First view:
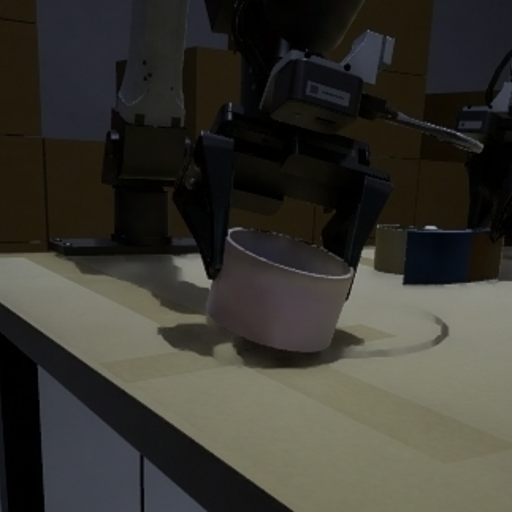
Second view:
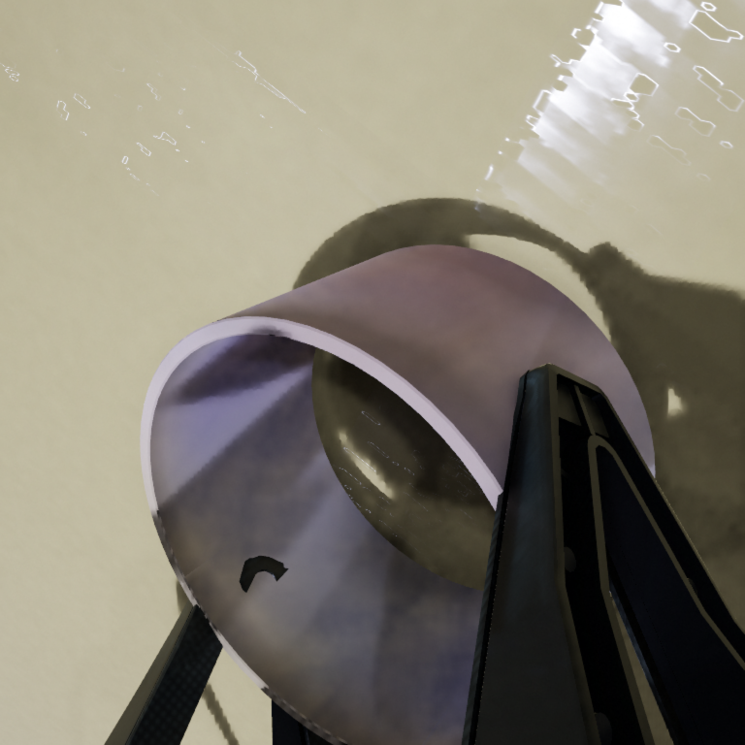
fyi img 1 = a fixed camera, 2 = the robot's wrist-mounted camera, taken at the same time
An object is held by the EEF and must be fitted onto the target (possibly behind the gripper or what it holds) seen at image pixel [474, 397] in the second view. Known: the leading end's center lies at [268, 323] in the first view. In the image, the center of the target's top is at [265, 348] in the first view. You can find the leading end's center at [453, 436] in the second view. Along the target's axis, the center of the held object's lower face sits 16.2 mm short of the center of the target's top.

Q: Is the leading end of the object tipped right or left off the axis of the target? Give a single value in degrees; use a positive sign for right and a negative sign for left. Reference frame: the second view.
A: 15
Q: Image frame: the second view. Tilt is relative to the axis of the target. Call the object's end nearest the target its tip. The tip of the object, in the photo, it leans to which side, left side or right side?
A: right
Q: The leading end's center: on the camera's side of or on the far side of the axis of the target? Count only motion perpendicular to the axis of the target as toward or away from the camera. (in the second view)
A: Far side
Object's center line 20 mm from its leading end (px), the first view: [277, 294]
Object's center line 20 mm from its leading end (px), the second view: [402, 480]
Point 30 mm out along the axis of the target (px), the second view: [442, 466]
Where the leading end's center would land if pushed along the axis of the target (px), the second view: [469, 402]
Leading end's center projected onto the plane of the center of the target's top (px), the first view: [267, 348]
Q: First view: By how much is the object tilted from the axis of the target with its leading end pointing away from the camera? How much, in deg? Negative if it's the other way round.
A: 7
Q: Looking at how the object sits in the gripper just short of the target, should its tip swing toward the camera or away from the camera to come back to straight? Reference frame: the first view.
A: Its tip should swing 7° toward the camera.
